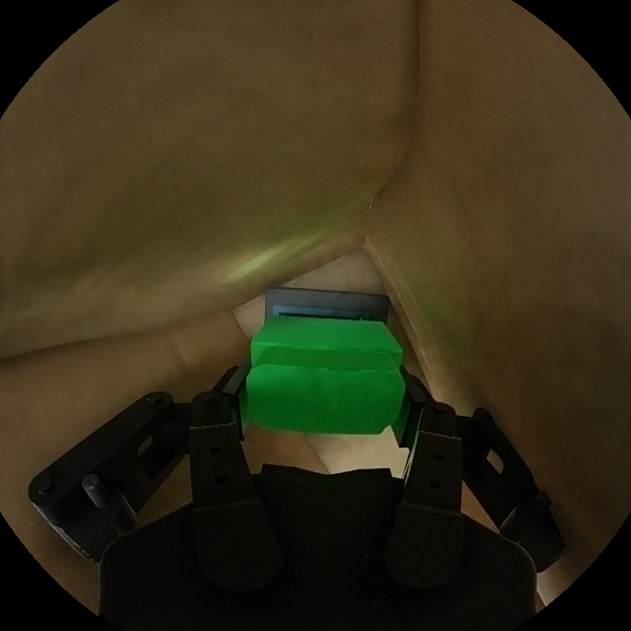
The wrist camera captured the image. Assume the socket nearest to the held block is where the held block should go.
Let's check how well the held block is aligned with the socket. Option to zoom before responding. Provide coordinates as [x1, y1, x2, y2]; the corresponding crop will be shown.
[190, 210, 420, 440]
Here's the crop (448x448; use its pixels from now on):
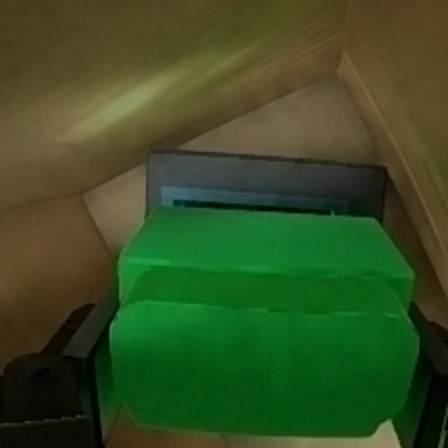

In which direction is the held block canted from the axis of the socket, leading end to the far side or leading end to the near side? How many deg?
near side, 7 deg

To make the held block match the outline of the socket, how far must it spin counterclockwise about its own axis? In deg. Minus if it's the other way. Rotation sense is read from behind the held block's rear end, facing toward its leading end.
0

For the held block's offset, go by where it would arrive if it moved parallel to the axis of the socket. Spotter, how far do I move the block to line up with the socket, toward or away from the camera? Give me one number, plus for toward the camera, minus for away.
-7.7 mm

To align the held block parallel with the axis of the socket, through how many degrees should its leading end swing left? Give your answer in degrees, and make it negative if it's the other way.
-7

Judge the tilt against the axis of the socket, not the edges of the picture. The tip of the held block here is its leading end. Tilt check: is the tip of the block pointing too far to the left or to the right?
left
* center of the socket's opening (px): (247,280)
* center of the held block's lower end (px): (259,307)
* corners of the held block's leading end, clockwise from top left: (155,205), (375,217), (347,390), (158,380)
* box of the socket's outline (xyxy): [168, 199, 334, 357]
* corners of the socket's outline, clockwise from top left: (173,199), (334,211), (319,357), (168,342)
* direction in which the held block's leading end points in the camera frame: [0.03, -0.28, 0.96]
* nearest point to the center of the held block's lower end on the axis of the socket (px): (230,323)
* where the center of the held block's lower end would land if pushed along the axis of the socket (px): (269,267)
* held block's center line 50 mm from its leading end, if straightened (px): (238,387)
